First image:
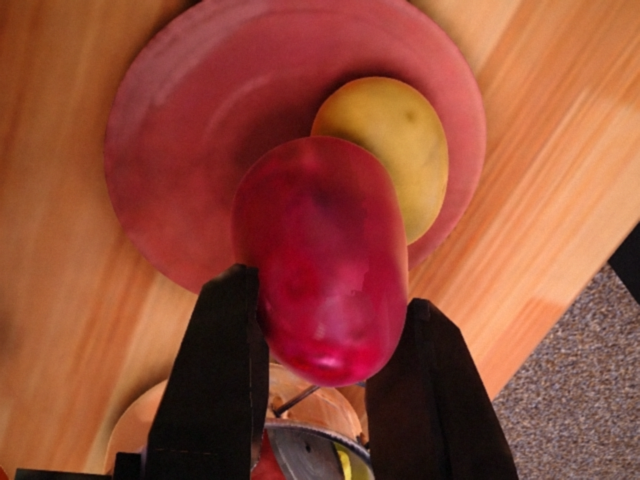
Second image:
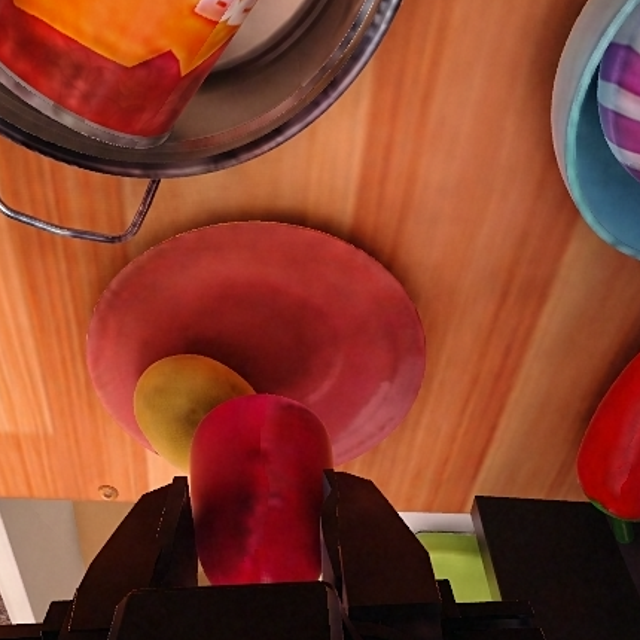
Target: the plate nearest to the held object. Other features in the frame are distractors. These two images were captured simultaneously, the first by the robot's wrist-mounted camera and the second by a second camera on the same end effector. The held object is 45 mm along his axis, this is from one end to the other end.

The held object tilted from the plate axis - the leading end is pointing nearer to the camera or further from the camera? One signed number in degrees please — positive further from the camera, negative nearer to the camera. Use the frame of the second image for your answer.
1.6
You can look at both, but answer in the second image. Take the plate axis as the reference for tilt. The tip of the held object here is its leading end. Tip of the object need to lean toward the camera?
Yes
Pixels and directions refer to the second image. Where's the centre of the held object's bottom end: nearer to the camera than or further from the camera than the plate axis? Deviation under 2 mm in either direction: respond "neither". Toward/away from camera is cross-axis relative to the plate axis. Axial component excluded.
Further
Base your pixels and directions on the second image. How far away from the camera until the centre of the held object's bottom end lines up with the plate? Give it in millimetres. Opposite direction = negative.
-4
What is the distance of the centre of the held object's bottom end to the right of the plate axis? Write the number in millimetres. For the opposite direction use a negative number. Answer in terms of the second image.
3
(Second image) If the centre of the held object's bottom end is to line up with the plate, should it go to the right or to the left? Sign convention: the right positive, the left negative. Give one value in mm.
-3
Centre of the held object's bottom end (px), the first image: [310, 213]
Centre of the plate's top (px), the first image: [299, 166]
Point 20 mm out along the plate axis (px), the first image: [309, 210]
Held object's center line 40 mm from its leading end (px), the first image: [332, 344]
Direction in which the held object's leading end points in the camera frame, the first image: [-0.11, -0.62, 0.78]
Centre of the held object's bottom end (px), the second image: [264, 448]
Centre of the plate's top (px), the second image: [257, 365]
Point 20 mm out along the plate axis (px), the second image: [255, 415]
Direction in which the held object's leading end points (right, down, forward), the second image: [-0.03, -0.63, 0.77]
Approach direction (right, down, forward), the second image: [-0.01, -0.65, 0.76]
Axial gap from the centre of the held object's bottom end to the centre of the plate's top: 28 mm
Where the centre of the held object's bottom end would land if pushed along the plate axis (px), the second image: [266, 376]
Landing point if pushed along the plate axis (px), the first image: [295, 150]
